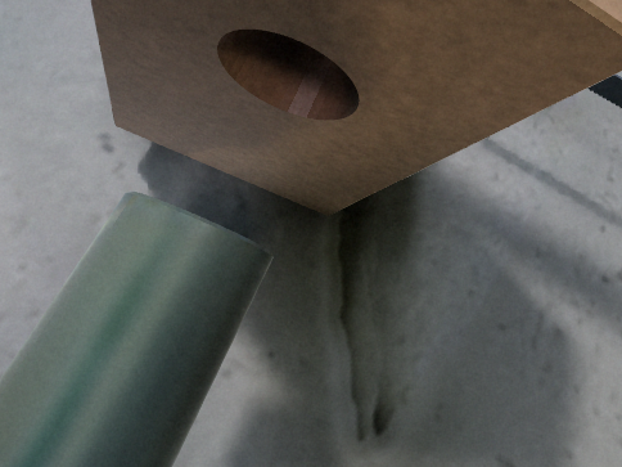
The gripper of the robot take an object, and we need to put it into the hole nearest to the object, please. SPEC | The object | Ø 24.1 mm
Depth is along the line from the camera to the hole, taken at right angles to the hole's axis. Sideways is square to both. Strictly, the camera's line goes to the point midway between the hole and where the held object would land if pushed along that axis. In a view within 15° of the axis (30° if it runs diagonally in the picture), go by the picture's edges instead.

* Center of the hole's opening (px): [288, 80]
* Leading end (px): [203, 224]
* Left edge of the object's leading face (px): [127, 190]
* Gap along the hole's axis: 25.0 mm
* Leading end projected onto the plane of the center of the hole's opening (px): [270, 94]

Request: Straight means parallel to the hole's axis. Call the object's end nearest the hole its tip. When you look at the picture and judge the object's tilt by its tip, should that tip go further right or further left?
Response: The tip should go further left.

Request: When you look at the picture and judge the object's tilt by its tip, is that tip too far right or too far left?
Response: The tip is too far right.

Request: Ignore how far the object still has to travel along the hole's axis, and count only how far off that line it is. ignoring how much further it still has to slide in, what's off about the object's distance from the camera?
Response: it's too far

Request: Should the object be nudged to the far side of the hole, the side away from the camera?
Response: No

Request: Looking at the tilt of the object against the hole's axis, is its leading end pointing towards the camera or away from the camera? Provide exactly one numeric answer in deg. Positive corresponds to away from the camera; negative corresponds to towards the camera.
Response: -5.2

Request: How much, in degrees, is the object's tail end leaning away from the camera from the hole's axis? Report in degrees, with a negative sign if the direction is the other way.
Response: 5.2
